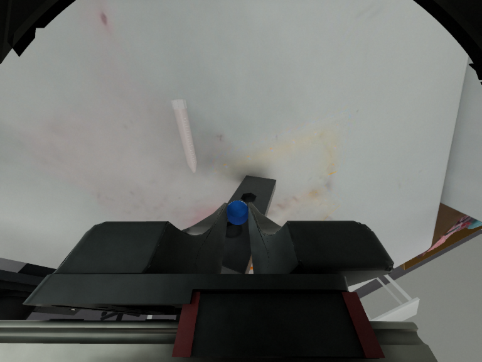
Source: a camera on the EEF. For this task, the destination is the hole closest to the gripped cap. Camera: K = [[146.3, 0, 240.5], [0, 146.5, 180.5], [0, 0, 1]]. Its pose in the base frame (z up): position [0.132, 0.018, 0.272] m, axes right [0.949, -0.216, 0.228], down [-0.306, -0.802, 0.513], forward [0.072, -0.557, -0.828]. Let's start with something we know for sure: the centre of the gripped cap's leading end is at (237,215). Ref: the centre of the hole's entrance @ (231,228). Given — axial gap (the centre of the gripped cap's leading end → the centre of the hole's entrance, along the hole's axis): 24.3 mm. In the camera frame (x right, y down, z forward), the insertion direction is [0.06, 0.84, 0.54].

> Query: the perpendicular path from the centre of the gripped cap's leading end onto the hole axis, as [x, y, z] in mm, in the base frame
[-7.4, 1.2, -4.7]

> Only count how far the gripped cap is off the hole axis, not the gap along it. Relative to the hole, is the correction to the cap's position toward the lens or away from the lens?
Away from the lens

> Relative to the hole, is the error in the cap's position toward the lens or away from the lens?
Toward the lens

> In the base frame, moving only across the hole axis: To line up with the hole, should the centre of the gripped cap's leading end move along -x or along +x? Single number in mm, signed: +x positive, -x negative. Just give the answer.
-7

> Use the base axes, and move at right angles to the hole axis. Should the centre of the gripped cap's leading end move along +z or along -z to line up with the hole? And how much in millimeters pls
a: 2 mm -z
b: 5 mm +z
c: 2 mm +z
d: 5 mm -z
d

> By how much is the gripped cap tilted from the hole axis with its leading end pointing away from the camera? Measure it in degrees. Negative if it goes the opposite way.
15.3

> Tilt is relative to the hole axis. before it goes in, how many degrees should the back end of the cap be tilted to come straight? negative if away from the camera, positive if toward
-15.3°

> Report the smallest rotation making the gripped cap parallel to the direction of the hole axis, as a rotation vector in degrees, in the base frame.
[-15, 3, -2]
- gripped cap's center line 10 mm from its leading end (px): (237,210)
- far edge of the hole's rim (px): (231,221)
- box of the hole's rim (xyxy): [221, 220, 242, 238]
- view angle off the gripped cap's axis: 29.3°
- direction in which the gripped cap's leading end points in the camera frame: [0.03, 0.67, 0.74]
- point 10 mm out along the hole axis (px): (231,222)
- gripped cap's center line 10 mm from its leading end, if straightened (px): (237,207)
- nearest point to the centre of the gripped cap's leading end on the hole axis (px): (229,213)
